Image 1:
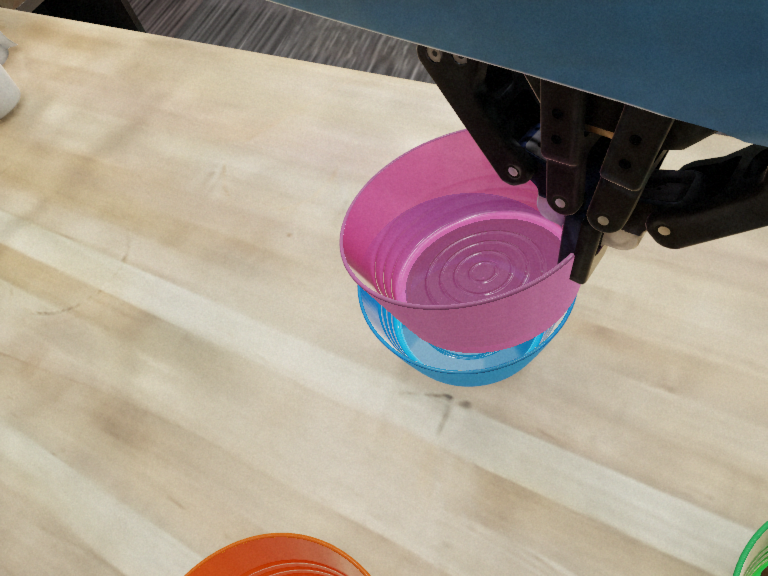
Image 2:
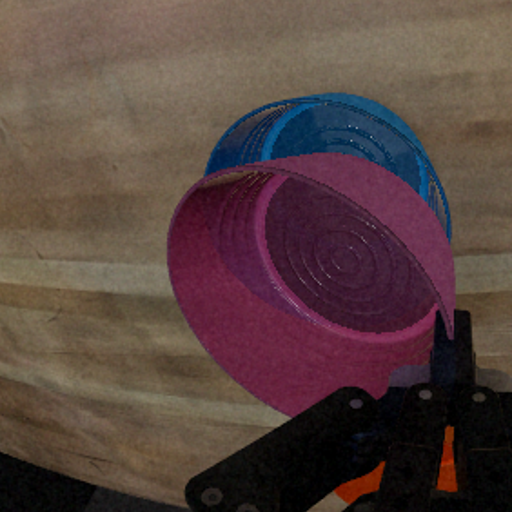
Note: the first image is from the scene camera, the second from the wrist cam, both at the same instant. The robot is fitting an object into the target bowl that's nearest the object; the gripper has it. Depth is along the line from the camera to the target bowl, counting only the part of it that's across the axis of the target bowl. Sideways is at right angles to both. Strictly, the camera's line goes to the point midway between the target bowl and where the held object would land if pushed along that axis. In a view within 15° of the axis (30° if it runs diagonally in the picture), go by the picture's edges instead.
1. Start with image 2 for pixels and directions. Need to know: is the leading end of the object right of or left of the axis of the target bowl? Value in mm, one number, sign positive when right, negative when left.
+16.3
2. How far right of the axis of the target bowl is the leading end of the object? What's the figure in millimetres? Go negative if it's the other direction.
+16.3
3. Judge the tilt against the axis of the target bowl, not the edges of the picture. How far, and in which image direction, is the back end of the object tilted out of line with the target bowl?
12° to the left
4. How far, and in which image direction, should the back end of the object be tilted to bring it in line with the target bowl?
12° to the right
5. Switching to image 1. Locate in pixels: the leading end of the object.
(484, 277)
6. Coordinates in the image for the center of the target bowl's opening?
(464, 273)
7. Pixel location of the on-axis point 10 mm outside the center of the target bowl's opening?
(463, 262)
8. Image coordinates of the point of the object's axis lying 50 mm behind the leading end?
(461, 203)
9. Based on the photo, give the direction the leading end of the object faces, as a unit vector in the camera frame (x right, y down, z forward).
[0.33, 0.64, 0.69]
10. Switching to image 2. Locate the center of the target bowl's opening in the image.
(320, 225)
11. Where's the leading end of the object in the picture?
(348, 254)
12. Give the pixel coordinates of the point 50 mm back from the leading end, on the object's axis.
(292, 324)
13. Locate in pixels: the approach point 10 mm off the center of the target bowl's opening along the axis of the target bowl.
(315, 237)
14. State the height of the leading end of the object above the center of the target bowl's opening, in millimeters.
13.9 mm
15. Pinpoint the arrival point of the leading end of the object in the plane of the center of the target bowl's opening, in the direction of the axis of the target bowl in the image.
(355, 237)
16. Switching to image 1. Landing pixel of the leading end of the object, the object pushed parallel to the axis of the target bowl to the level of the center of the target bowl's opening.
(485, 291)
